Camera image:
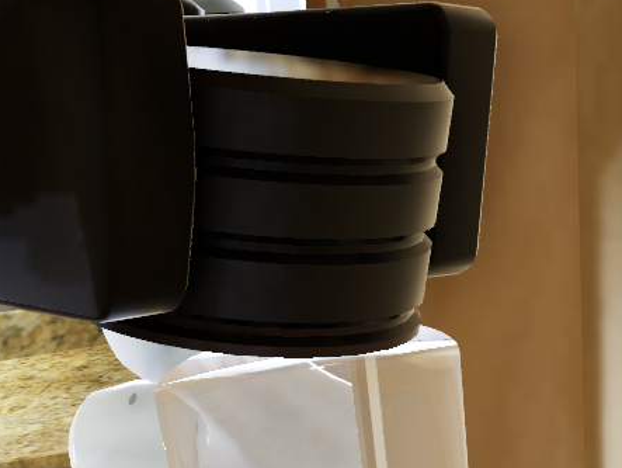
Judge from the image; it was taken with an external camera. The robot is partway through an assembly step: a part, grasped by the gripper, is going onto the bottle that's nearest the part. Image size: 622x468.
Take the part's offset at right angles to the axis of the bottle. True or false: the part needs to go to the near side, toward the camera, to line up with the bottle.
True
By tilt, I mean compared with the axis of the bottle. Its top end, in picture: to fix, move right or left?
left
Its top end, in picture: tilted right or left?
right
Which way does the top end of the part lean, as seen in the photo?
Right
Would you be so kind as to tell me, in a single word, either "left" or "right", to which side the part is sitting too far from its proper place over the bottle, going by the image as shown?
left
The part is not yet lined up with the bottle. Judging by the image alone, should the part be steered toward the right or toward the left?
Toward the right
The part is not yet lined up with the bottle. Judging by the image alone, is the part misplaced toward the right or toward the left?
Toward the left
